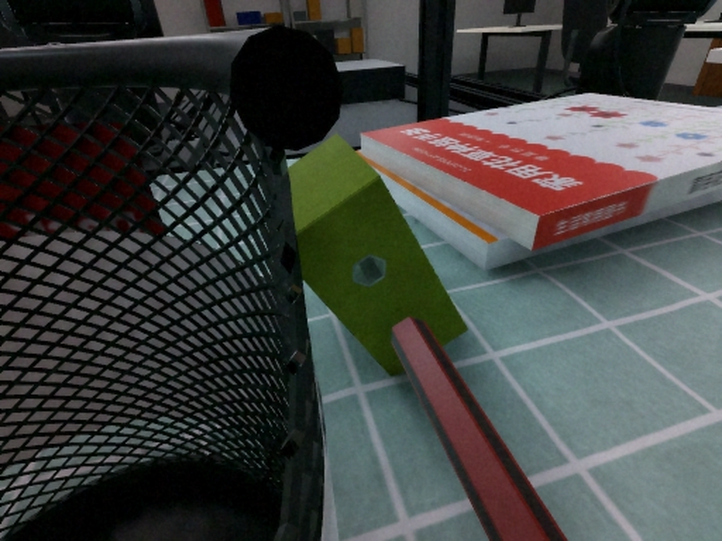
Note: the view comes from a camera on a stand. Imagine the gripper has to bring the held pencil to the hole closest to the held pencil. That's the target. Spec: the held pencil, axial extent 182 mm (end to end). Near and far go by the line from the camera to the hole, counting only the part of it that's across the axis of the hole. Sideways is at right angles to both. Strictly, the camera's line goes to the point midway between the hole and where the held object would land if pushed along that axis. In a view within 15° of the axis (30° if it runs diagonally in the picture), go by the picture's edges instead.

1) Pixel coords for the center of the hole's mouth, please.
x=369, y=271
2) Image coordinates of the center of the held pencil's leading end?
x=407, y=331
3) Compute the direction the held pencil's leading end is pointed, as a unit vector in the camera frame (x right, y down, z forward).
[-0.27, -0.51, 0.82]
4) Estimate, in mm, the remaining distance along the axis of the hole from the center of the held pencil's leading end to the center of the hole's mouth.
26.3 mm
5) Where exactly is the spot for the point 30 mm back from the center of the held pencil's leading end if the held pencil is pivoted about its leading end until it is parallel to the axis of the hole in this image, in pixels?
x=491, y=475
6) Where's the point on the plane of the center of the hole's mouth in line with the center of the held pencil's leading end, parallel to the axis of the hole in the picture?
x=369, y=265
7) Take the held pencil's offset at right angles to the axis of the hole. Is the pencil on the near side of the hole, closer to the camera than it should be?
Yes
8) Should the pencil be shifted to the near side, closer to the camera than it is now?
No
